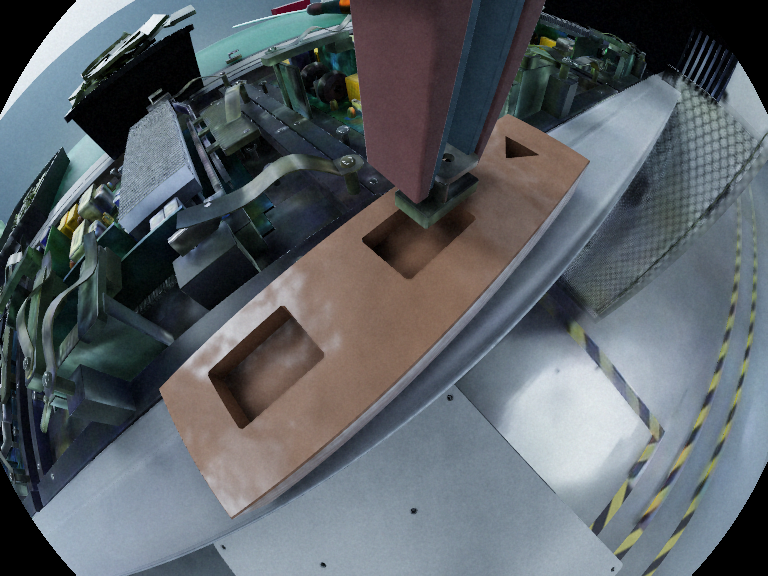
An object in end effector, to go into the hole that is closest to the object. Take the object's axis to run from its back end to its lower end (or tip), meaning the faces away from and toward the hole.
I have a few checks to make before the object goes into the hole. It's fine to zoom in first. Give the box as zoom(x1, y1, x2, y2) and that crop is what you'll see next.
zoom(280, 70, 540, 330)
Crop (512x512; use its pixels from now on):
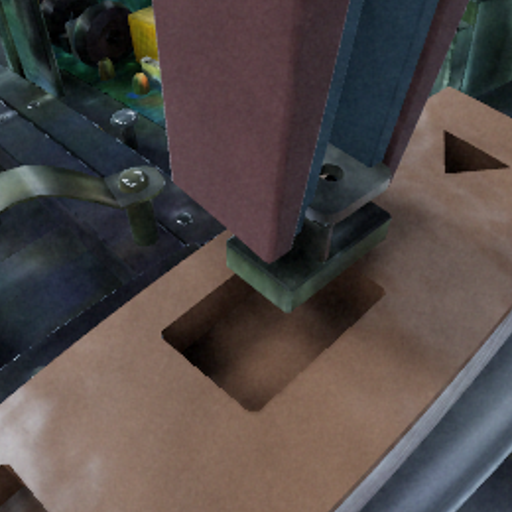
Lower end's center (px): (309, 248)
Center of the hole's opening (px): (276, 310)
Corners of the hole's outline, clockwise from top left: (157, 334), (294, 229), (388, 291), (253, 415)
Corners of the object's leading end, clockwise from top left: (223, 264), (326, 195), (387, 237), (287, 314)
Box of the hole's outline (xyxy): [157, 229, 388, 415]
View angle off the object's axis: 44 degrees
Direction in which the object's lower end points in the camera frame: [0.04, 0.43, 0.90]
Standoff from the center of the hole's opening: 2 mm
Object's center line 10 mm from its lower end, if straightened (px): (312, 199)
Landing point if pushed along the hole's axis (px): (308, 259)
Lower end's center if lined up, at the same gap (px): (277, 300)

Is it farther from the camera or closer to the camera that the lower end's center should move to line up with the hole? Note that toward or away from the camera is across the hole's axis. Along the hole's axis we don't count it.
Closer

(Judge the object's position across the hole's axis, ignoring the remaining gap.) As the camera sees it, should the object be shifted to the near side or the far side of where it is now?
the near side

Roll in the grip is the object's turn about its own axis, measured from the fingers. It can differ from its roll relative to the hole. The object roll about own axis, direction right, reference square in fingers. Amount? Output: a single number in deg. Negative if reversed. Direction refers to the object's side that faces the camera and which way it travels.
1

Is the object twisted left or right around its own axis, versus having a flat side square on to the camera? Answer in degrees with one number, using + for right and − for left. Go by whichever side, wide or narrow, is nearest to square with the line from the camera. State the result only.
-36

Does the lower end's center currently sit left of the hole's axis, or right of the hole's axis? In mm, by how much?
4 mm right

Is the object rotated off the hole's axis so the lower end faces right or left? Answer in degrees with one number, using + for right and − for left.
-3

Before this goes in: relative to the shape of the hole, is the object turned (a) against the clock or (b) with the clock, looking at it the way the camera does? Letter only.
b
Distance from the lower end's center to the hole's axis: 11 mm
